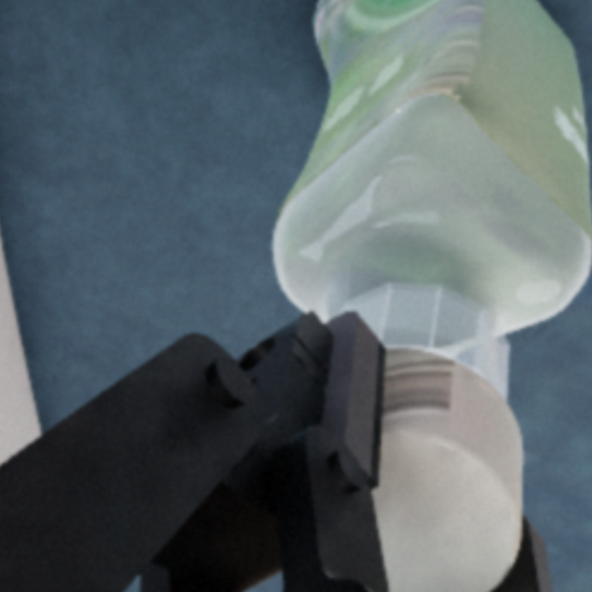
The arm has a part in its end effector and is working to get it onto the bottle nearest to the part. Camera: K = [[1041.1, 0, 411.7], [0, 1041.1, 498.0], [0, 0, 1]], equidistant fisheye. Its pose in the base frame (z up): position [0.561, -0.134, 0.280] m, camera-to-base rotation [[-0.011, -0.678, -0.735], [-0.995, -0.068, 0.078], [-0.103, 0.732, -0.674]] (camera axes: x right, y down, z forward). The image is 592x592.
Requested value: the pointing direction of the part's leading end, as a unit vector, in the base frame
[-0.15, 0.04, -0.99]
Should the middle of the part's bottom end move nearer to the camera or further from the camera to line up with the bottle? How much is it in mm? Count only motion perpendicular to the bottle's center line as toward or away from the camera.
0 mm
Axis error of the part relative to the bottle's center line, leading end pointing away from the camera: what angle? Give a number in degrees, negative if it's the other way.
9
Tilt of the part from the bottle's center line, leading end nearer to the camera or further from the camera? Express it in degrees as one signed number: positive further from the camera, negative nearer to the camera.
9
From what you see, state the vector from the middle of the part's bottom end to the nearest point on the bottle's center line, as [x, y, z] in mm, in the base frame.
[0.3, -0.2, 0.0]
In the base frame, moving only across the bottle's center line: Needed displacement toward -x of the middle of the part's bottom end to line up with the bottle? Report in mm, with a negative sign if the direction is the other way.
0
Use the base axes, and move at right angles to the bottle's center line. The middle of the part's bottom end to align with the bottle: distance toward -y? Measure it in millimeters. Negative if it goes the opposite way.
0
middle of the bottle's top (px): [405, 422]
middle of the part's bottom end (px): [400, 453]
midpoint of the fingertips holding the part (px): [399, 476]
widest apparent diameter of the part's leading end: 243 px
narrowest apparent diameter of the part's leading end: 196 px
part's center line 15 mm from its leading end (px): [392, 513]
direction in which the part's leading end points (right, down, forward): [0.07, -0.62, 0.78]
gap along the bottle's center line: 7 mm
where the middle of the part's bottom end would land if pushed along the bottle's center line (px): [405, 423]
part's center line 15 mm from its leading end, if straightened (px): [389, 524]
